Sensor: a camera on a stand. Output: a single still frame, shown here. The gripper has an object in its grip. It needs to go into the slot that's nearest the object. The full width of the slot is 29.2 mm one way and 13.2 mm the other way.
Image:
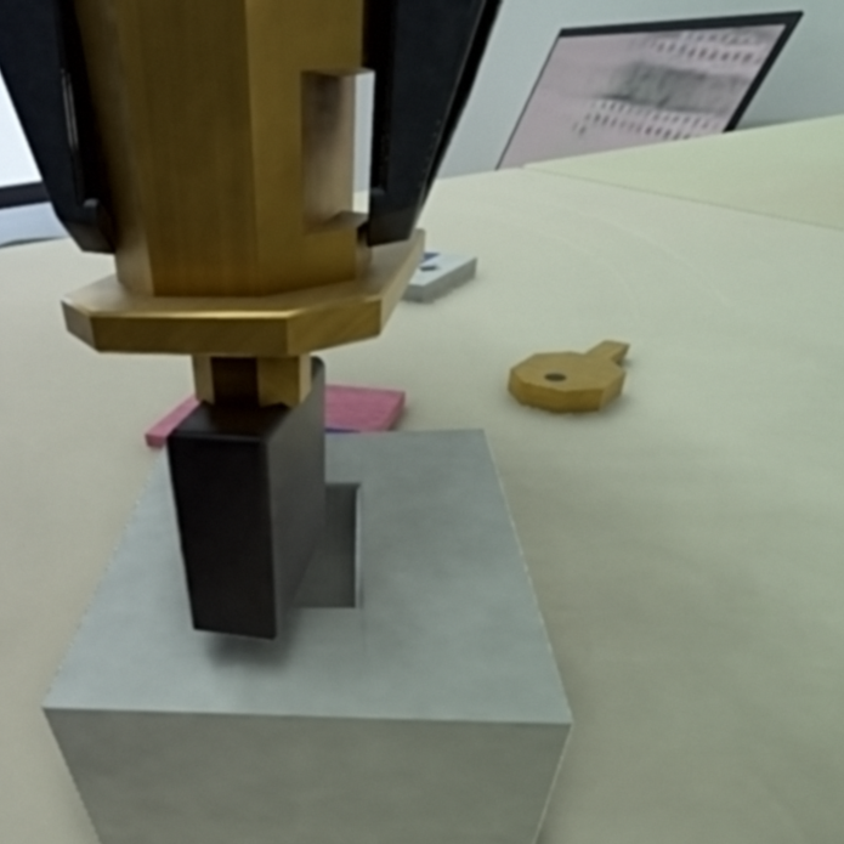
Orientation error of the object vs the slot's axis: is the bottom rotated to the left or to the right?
Left
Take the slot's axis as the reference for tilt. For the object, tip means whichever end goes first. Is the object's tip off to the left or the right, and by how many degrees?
The left, 1.7°
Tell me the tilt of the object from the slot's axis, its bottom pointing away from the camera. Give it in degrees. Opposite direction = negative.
-4.3
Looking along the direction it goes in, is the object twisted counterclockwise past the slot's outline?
No.
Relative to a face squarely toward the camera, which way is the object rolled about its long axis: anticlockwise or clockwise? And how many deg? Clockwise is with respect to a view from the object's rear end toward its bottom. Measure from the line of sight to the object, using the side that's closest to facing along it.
17.8° clockwise
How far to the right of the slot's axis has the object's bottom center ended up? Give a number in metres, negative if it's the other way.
-0.0063
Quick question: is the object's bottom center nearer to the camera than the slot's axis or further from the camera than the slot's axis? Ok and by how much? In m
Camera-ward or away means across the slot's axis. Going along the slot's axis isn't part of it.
0.0138 m nearer
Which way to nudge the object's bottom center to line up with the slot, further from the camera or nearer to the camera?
Further
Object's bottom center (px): [264, 577]
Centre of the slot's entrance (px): [309, 537]
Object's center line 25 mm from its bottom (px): [251, 367]
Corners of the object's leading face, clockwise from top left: [255, 523], [326, 530], [276, 647], [188, 635]
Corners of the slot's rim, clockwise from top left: [270, 485], [360, 483], [360, 605], [247, 605]
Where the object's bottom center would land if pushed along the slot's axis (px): [266, 602]
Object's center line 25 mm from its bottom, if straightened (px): [244, 374]
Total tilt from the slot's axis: 4.6°
